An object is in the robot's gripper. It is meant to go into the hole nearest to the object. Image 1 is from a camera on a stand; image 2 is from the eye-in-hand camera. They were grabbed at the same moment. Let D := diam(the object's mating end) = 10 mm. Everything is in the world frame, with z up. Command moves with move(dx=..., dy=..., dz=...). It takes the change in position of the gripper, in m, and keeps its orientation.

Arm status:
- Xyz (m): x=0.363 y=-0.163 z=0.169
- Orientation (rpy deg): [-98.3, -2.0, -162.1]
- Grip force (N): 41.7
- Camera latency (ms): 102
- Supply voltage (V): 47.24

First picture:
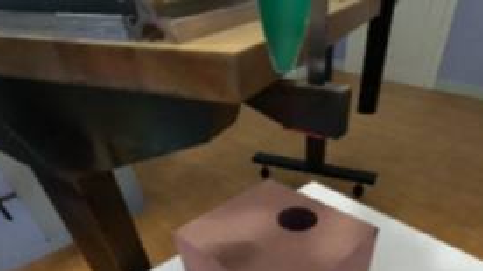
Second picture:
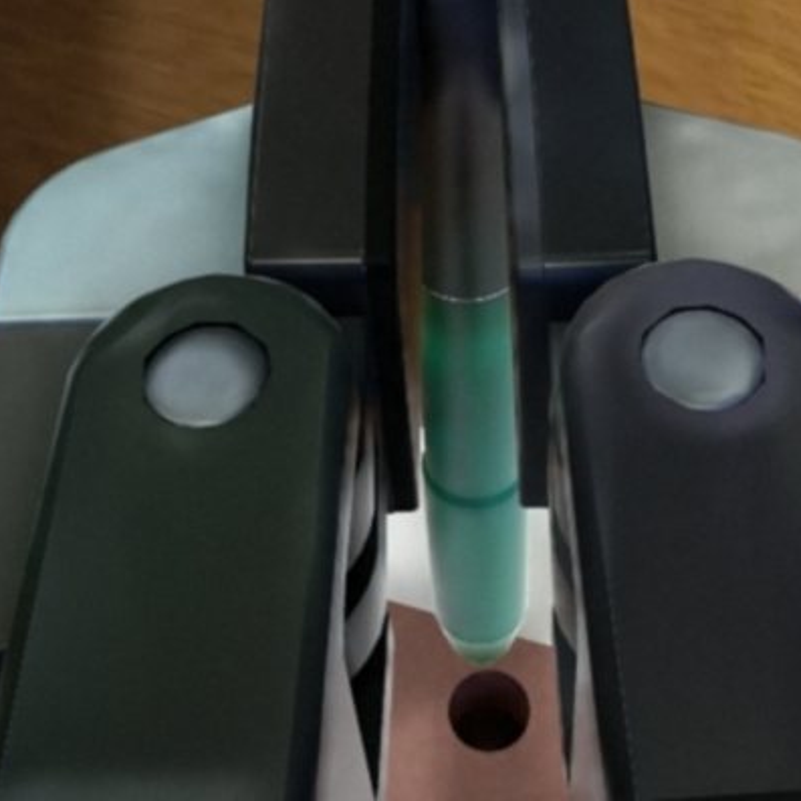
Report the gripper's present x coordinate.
0.363
